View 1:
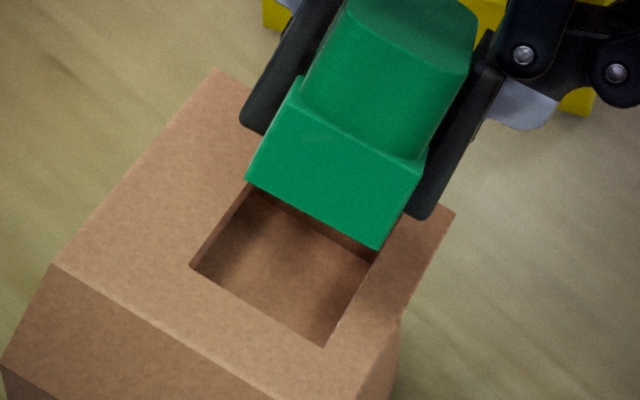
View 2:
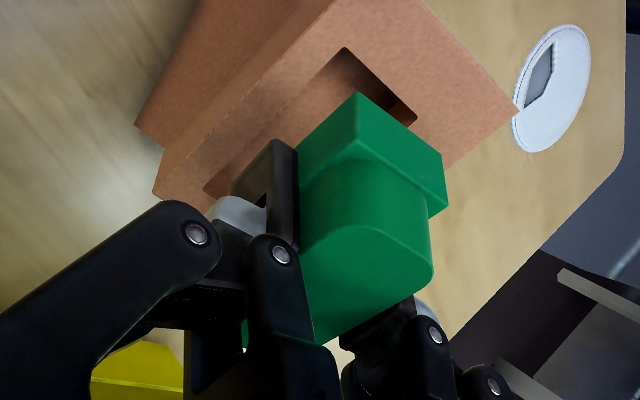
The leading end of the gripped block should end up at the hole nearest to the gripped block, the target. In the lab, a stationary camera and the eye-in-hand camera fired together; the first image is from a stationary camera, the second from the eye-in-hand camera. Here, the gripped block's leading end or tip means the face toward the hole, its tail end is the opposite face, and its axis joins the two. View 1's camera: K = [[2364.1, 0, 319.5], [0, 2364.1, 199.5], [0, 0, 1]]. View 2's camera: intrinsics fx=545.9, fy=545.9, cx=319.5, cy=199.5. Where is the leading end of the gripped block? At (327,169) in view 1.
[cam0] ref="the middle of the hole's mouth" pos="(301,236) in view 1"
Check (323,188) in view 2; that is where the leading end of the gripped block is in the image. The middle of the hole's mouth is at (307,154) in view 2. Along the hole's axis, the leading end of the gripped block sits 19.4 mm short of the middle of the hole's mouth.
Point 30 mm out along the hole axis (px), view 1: (362,134)
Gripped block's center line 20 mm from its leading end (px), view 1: (371,91)
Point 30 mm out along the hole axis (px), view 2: (313,211)
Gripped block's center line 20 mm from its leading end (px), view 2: (318,242)
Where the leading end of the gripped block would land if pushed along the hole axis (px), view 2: (318,154)
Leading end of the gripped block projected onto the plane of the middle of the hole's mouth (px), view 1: (288,235)
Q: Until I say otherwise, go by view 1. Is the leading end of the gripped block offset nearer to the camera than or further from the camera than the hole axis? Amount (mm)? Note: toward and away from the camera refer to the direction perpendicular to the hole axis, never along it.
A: 2 mm nearer
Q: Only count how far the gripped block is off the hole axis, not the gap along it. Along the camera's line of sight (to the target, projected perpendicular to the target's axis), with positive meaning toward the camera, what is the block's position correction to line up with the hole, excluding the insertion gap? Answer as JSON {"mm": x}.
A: {"mm": -2}
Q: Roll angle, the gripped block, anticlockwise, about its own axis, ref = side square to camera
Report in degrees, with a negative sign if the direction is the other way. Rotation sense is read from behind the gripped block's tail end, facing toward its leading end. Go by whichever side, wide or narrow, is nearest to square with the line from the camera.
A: +3
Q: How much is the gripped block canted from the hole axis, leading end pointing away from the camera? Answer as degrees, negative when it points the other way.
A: -13
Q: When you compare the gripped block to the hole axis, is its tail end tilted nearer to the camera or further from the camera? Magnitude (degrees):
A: 13° further
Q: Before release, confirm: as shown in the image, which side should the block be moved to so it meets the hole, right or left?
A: Right
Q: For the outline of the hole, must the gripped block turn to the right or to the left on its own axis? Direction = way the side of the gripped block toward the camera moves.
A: Left
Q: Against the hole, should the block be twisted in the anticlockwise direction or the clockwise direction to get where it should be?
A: clockwise
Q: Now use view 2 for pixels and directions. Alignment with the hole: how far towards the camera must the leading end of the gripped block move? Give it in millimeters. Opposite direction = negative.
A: 0
